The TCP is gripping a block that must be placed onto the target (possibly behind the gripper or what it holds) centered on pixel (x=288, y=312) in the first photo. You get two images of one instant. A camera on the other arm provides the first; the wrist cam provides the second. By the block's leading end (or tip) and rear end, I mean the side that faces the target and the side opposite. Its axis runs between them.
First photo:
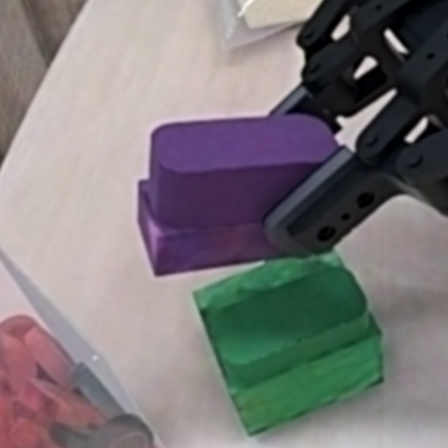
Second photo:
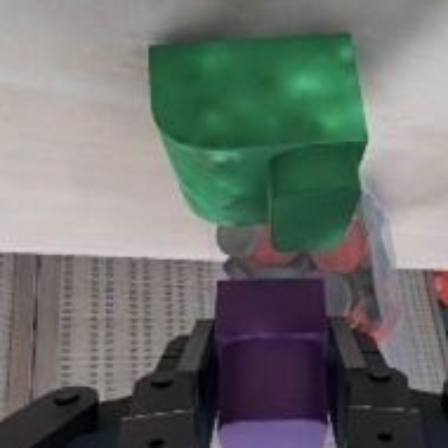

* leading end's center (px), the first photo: (233, 235)
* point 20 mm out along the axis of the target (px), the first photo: (280, 280)
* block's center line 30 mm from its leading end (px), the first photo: (244, 163)
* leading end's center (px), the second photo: (271, 330)
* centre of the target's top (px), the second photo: (311, 225)
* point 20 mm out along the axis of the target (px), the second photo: (319, 283)
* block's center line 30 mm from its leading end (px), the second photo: (273, 422)
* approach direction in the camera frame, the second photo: [-0.10, -0.94, 0.33]
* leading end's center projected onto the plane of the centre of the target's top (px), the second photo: (262, 239)
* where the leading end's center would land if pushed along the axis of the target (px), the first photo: (249, 289)

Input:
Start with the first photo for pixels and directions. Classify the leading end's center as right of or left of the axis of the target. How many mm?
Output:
left, 12.0 mm

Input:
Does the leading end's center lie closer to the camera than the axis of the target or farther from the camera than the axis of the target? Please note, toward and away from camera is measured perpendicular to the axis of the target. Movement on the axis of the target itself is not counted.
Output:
farther

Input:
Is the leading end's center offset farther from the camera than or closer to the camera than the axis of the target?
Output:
farther

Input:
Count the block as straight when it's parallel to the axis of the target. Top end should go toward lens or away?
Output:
toward

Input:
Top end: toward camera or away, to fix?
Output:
toward

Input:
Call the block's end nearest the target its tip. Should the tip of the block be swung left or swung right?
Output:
It should be swung right.

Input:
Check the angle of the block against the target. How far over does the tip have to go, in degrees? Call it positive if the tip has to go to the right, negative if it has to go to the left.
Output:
+18°

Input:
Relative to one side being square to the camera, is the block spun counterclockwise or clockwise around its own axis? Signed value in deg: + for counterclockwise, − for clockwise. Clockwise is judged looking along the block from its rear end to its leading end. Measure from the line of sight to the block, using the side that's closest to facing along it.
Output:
22

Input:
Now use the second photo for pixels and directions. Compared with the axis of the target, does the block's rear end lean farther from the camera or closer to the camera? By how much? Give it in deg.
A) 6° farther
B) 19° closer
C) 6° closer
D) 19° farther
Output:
B

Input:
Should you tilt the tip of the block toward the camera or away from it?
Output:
toward

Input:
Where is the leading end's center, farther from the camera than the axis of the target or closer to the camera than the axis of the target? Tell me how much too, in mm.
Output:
farther, 8.6 mm
